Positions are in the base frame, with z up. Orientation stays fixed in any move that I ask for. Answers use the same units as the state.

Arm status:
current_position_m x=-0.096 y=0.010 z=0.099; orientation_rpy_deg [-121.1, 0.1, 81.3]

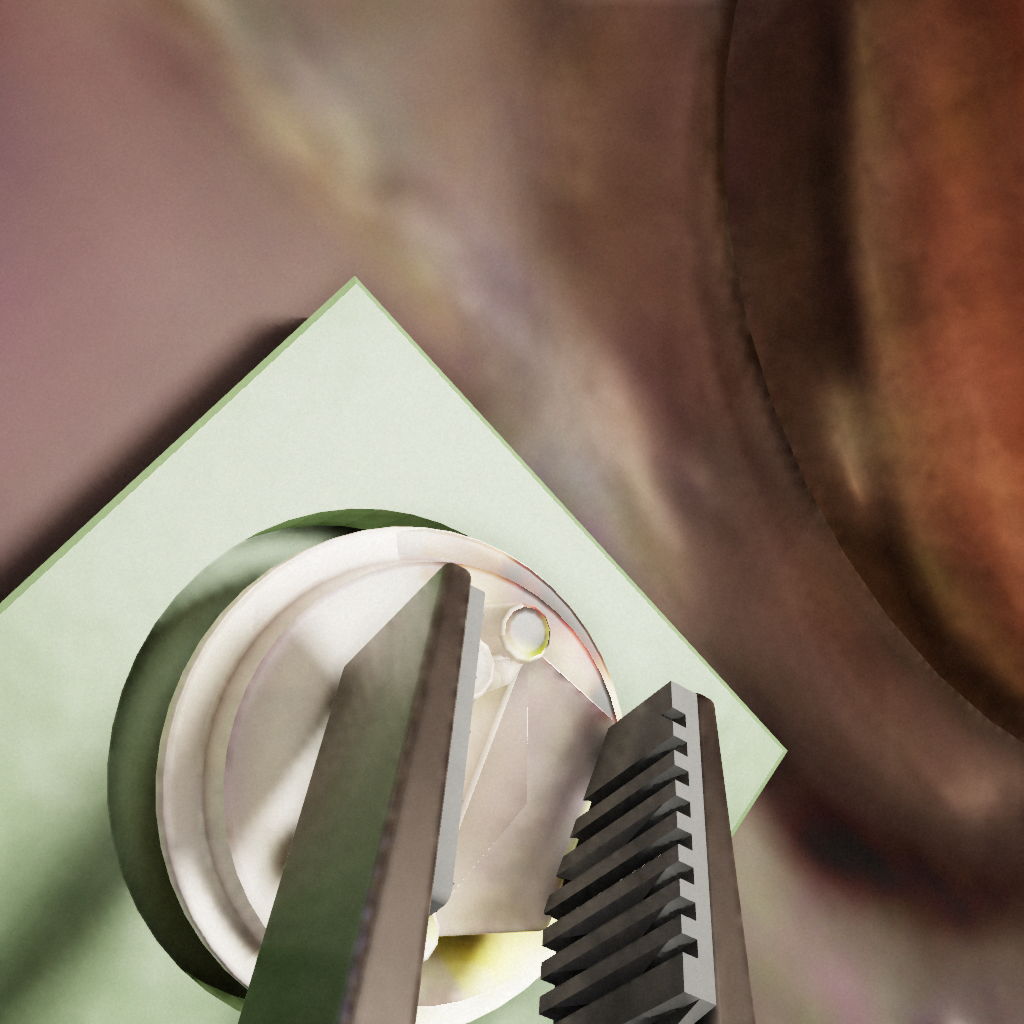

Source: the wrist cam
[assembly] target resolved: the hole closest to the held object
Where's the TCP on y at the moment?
0.010 m
